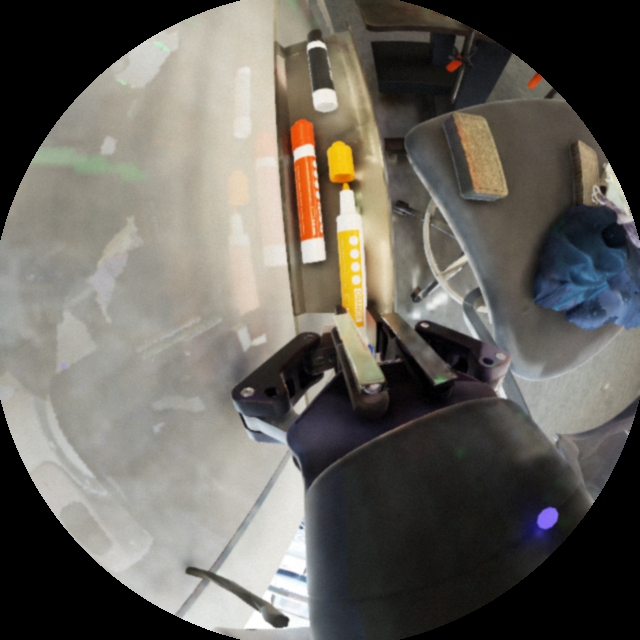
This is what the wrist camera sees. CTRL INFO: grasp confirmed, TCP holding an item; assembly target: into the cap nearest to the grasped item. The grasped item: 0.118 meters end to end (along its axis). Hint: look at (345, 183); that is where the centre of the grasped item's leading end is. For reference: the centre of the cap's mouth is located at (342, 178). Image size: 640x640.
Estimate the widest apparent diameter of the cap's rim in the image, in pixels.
19 px
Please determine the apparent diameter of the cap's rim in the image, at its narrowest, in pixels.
8 px
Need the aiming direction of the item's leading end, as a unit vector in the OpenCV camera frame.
[-0.09, -0.97, -0.21]
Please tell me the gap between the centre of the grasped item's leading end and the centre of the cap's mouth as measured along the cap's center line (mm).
6 mm
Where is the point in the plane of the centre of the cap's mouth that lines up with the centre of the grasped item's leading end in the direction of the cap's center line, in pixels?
(344, 176)
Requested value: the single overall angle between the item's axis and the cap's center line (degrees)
1°
